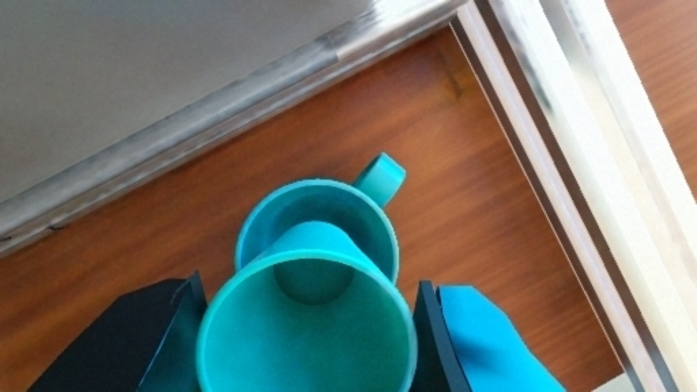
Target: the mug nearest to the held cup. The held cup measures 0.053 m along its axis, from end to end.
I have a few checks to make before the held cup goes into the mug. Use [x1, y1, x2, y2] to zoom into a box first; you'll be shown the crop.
[160, 60, 450, 350]
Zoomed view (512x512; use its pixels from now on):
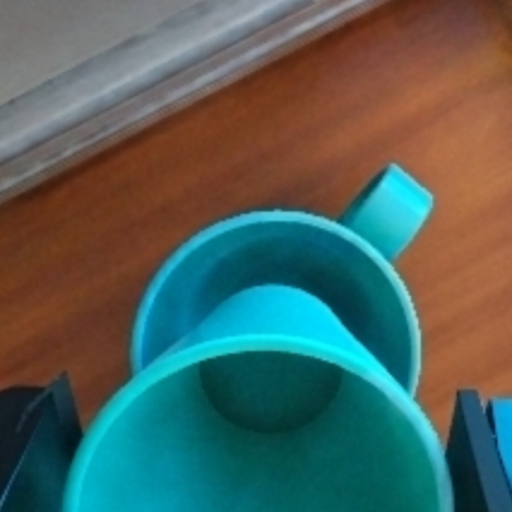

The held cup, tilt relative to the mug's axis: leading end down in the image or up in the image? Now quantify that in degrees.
Up, 4.4°
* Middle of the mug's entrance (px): (278, 356)
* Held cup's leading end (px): (272, 360)
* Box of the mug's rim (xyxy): [139, 220, 412, 488]
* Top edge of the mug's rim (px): (277, 220)
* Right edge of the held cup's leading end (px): (349, 358)

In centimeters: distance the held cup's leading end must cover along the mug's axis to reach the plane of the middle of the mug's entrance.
Can't tell exactly from nearly end-on: about 0.00 to 1.40 cm. A look from the side would settle it.
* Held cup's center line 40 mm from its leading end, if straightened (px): (263, 441)
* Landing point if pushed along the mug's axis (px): (272, 354)
